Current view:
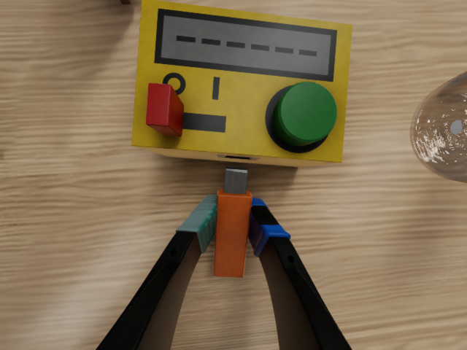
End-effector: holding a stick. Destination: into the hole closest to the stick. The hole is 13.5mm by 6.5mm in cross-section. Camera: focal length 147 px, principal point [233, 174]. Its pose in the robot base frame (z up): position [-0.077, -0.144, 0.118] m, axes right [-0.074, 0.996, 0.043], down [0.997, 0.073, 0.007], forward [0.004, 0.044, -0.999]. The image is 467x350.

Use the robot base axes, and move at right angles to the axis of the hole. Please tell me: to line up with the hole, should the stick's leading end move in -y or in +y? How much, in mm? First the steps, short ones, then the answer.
Move right ≈ 0.2 mm, along [0.00, 1.00, 0.06]
Move away from the camera ≈ 4.4 mm, along [0.00, 0.06, -1.00]
y: 0.2 × 1.0 + 4.4 × 0.06 = 0.5 mm
Final answer: +y, 0.5 mm
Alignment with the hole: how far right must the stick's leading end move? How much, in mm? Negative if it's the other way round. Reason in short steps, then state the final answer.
Leading end at [236, 168], hole at [237, 157]
Gap along the axis ≈ 6.4 mm
Pushed straight in, it lands at [237, 156]
Its miss has a component of 0.4 px left
Scale that way ≈ 1.76 px/mm
Offset = 0.4 / 1.76 = 0.2 mm
Final answer: 0.2
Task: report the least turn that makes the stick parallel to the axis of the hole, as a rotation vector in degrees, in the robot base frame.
[0, -14, -1]
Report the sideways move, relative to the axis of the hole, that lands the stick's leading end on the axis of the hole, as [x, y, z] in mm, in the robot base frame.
[0.0, 0.5, -4.4]
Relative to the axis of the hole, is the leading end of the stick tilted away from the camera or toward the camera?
toward
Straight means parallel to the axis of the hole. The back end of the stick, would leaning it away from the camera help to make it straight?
No
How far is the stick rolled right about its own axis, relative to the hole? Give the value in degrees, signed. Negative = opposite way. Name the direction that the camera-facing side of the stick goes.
-1
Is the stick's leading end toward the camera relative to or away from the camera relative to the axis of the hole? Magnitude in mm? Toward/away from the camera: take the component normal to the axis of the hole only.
Hard to tell from this view: probably between 11.0 mm toward and 10.0 mm away. I'd look again from closer, or from another side.
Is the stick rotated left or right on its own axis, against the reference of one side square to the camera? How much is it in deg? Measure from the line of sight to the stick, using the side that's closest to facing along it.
right, 2 deg
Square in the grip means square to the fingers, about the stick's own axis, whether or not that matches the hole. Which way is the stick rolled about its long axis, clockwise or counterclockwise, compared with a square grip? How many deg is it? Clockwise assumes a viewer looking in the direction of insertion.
0 deg
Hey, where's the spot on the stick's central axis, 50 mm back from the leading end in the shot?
[230, 244]
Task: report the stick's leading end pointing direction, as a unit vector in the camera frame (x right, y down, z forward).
[0.07, -0.96, -0.25]
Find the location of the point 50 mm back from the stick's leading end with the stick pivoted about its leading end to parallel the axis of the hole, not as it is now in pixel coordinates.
[229, 258]
